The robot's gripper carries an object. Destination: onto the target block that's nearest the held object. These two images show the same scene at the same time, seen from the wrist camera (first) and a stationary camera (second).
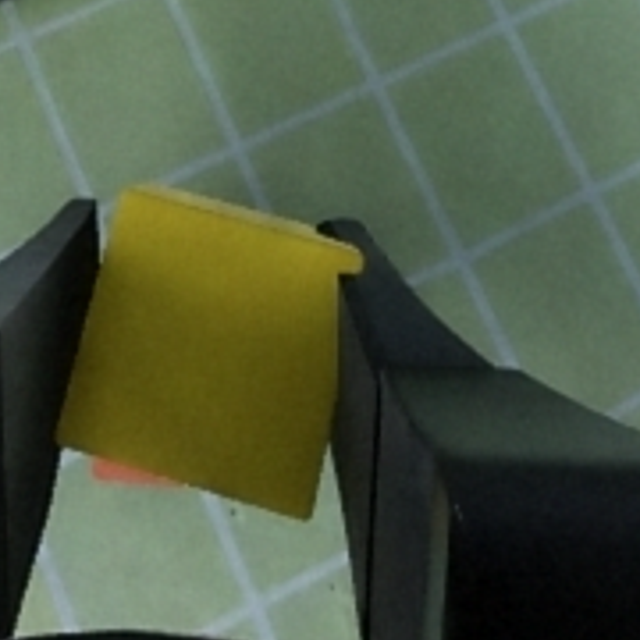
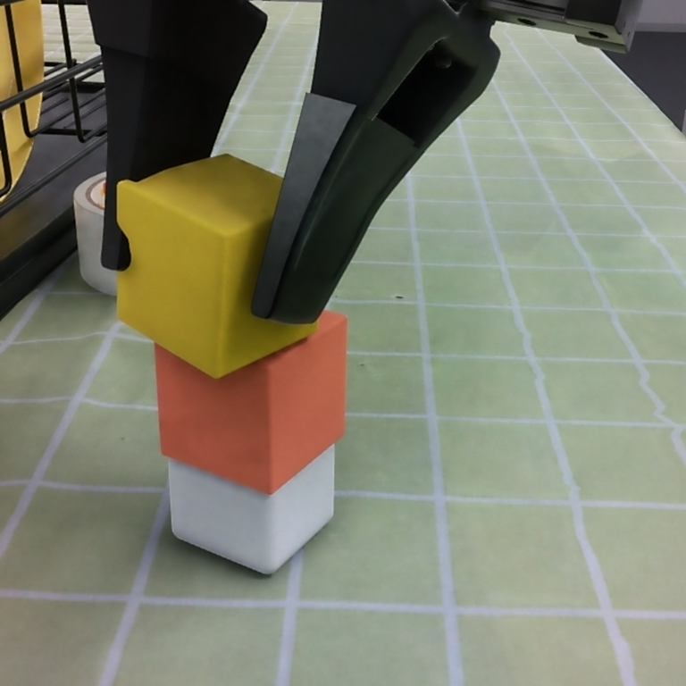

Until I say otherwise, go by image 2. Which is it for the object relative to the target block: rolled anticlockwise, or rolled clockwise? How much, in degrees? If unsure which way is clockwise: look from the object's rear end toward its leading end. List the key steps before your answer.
Across its leading end, its midline runs from (163,349) to (267,305)
Matched to the target block, that would run from (172,354) to (259,301)
So it's rolled about 9° clockwise
Final answer: clockwise, 9°
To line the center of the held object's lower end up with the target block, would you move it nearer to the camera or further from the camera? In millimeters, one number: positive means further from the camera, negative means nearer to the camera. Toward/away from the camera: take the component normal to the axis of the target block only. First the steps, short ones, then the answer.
Image 2: leading end at (218,326), target block at (252,322)
Image 1: leading end at (217,305), target block at (204,377)
Let g be the gap along the axis, d the offset away from image 2's camera, and s the offset to the right in image 2
s ≈ -8.3 mm
In image 2 it looks -0.9 mm out along the axis: 0.91 g + 0.41 d + 0.01 s = -0.9
In image 1 it looks -9.9 mm out along the axis: 0.26 g + 0.93 d + 0.26 s = -9.9
Solving: g = 3.3 mm, d = -9.2 mm
Final answer: 9.2
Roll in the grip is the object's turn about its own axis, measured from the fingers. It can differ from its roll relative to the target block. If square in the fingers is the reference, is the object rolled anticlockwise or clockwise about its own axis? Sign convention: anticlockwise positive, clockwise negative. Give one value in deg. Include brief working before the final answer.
Across its leading end, its midline runs from (163,349) to (267,305)
Square in the fingers, that would run from (175,355) to (256,300)
So it's rolled about 12° clockwise
Final answer: -12
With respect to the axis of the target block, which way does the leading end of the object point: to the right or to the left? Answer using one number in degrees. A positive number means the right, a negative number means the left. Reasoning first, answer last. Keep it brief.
Leading end at (218,326)
30 mm back along its center line: (224,210)
If it were straight, that would be at (213,205)
The difference has a component of 10.7 px to the right
At about 4.5 px/mm, that's 10.7 / 4.5 = 2.4 mm
Its rear end leans asin(2.4 / 30) = 5° that way, so its leading end points to the left
Final answer: -5
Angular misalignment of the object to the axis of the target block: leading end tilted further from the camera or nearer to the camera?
further
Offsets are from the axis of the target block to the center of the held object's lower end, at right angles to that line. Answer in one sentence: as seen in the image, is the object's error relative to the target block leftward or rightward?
Its error is leftward.
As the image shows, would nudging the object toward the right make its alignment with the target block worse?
No
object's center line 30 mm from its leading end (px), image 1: (212,340)
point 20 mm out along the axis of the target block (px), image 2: (250,246)
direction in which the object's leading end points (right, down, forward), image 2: [-0.11, 0.86, 0.50]
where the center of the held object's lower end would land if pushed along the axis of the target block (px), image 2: (218,339)
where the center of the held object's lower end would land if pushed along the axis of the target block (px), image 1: (216,302)
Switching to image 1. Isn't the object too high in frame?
Yes
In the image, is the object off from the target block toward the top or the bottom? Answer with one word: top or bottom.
top
